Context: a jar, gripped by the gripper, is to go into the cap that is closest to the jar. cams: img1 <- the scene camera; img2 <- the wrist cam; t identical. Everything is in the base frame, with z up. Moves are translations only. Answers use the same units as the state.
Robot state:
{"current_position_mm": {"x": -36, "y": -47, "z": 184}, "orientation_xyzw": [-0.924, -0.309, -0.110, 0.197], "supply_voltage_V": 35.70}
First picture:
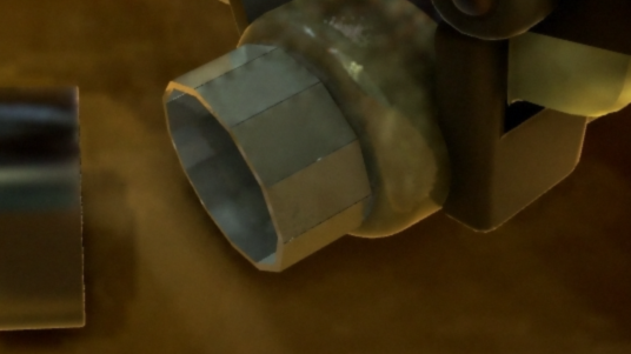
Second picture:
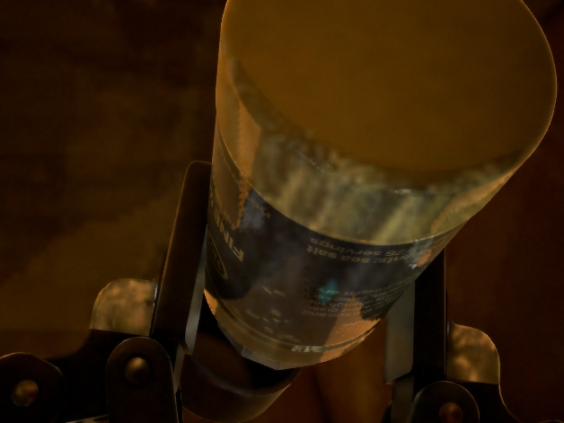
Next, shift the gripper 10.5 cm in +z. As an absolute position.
{"x": -36, "y": -47, "z": 289}
